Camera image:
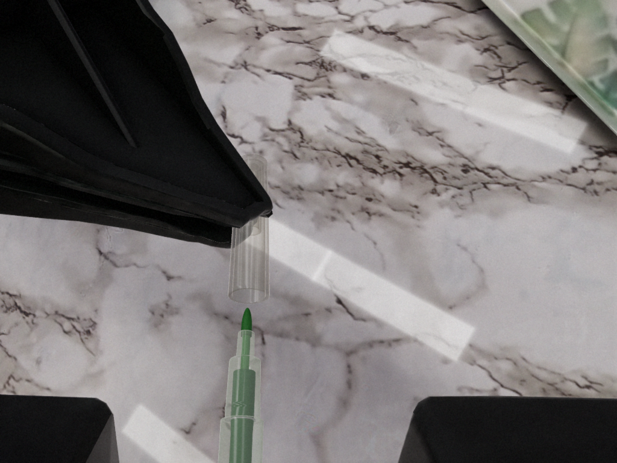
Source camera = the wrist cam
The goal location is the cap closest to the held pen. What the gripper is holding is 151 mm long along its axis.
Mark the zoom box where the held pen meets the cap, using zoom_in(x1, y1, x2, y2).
zoom_in(170, 260, 320, 410)
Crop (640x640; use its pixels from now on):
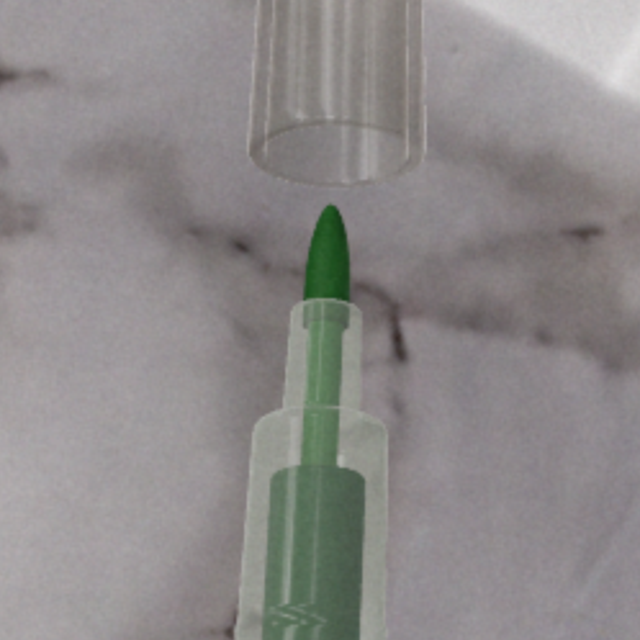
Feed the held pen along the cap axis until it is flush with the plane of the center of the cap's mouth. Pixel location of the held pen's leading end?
(332, 134)
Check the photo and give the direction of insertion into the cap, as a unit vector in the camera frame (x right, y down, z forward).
[-0.02, -0.88, 0.47]
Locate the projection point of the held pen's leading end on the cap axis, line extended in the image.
(335, 224)
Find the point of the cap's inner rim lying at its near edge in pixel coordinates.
(337, 126)
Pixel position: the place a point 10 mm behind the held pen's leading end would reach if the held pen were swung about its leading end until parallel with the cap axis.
(327, 372)
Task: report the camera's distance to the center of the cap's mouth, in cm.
16.4 cm
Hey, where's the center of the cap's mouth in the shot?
(336, 155)
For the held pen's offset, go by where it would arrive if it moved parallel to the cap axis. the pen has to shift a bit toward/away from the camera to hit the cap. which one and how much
away, 3.2 mm
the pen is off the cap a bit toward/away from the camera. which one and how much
toward, 3.2 mm
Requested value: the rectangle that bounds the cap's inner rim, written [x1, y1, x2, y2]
[264, 126, 408, 182]
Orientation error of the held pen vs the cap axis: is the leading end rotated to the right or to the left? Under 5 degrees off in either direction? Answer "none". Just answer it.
none
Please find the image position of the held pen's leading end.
(331, 204)
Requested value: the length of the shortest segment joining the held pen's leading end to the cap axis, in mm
3.2
